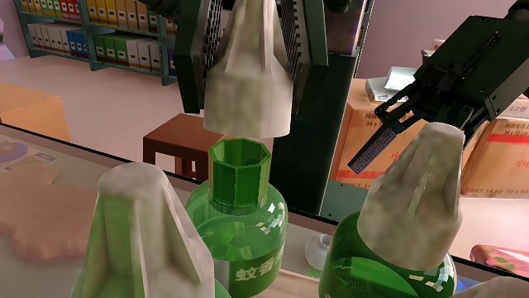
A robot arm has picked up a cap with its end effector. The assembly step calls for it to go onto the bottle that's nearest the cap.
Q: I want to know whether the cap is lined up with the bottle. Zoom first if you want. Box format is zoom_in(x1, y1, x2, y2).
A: zoom_in(110, 0, 360, 250)
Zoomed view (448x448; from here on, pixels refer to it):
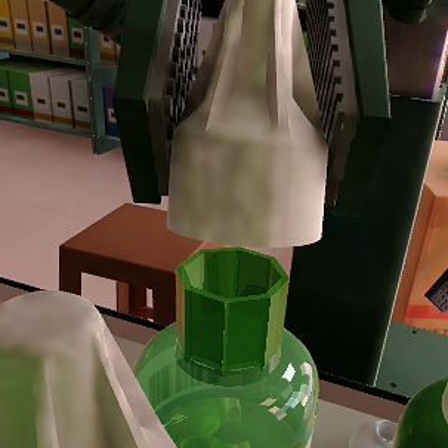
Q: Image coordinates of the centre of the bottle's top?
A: [232, 272]
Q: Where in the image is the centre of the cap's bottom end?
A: [244, 230]
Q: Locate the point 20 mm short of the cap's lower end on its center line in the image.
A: [253, 112]
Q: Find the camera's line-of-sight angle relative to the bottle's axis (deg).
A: 60
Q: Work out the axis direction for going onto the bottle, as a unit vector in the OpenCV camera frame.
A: [-0.09, 0.87, 0.49]
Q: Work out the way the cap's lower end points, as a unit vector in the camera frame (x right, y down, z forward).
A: [-0.09, 0.96, 0.26]
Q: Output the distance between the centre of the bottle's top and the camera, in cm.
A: 10.0 cm
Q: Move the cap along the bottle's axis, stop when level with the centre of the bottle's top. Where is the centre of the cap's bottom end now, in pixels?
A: [241, 280]
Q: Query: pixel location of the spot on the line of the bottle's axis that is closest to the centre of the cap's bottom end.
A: [235, 222]
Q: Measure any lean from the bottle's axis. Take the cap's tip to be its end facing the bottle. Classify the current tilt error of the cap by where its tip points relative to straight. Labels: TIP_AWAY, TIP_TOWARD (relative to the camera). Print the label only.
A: TIP_TOWARD
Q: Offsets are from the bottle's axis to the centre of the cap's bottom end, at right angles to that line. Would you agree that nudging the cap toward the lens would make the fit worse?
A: Yes
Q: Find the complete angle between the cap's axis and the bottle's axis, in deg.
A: 14
